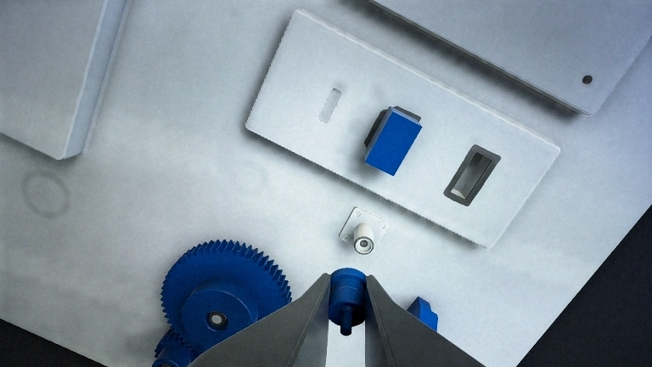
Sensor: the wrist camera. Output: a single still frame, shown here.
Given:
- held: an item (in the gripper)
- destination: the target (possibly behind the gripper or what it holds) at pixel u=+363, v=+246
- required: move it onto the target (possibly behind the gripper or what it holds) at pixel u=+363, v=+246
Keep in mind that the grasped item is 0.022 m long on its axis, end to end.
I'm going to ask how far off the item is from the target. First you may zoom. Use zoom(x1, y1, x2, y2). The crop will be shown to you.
zoom(290, 190, 460, 360)
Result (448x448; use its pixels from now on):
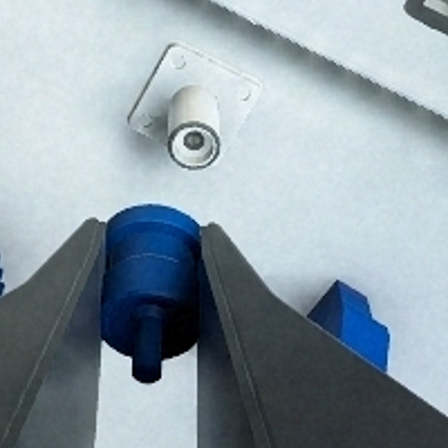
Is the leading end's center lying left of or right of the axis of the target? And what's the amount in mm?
5.7 mm left
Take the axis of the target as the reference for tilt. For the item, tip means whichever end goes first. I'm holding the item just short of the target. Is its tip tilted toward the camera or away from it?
Toward the camera.
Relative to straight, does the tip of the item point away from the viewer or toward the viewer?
toward
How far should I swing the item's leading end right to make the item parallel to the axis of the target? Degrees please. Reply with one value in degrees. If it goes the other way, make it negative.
0
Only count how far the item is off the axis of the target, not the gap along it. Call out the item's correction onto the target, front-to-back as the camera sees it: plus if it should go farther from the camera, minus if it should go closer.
-2.6 mm
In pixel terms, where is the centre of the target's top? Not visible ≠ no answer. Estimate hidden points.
[194, 147]
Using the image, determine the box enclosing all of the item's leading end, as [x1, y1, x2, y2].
[100, 201, 206, 277]
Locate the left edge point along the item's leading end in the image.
[100, 238]
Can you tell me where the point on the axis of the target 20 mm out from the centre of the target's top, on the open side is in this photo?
[194, 211]
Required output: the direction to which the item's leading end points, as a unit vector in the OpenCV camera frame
[0.08, -0.54, 0.84]
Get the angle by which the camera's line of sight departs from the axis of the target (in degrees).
27
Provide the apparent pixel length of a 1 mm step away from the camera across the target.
5.7
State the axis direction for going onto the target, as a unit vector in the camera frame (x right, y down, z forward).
[0.08, -0.30, 0.95]
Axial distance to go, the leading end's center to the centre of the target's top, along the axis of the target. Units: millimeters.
23.9 mm
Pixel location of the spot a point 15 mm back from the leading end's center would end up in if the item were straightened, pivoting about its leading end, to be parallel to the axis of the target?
[149, 304]
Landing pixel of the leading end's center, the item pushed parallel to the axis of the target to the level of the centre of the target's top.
[157, 160]
